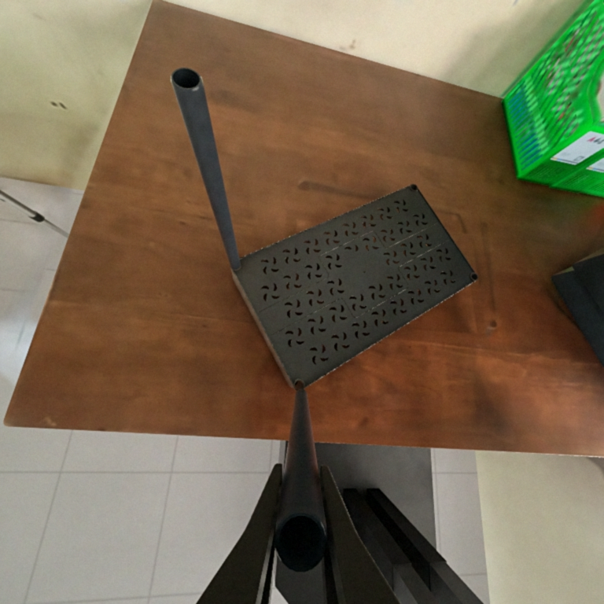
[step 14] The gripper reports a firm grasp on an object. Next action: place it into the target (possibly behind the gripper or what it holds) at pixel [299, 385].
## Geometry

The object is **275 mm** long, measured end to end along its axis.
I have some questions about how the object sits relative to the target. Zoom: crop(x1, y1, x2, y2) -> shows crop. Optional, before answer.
crop(240, 360, 340, 460)
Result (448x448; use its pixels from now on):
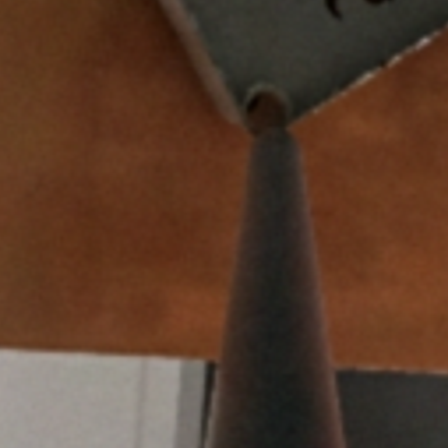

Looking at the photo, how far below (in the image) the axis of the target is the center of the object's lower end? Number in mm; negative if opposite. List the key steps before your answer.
Leading end at [275, 146], target at [266, 111]
Gap along the axis ≈ 3.4 mm
Pushed straight in, it lands at [273, 145]
Its miss has a component of 33.8 px down in the image
Scale that way ≈ 3.3 px/mm
Offset = 33.8 / 3.3 = 10.2 mm
So: 10.2

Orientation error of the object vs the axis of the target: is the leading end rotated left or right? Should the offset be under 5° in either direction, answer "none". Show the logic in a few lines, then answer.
Leading end at [275, 146]
50 mm back along its center line: [275, 176]
If it were straight, that would be at [305, 171]
The difference has a component of 29.9 px left
At about 3.63 px/mm, that's 29.9 / 3.63 = 8.2 mm
Its back end leans asin(8.2 / 50) = 9° that way, so its leading end points right
So: Right

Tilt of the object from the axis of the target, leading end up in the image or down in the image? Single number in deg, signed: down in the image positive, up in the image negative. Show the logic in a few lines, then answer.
Leading end at [275, 146]
50 mm back along its center line: [275, 176]
If it were straight, that would be at [305, 171]
The difference has a component of 4.7 px down in the image
At about 3.94 px/mm, that's 4.7 / 3.94 = 1.2 mm
Its back end leans asin(1.2 / 50) = 1° that way, so its leading end points up in the image
So: -1
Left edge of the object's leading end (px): [255, 146]
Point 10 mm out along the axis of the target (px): [271, 114]
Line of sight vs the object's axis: 9°
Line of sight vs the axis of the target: 11°
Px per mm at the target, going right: 3.1
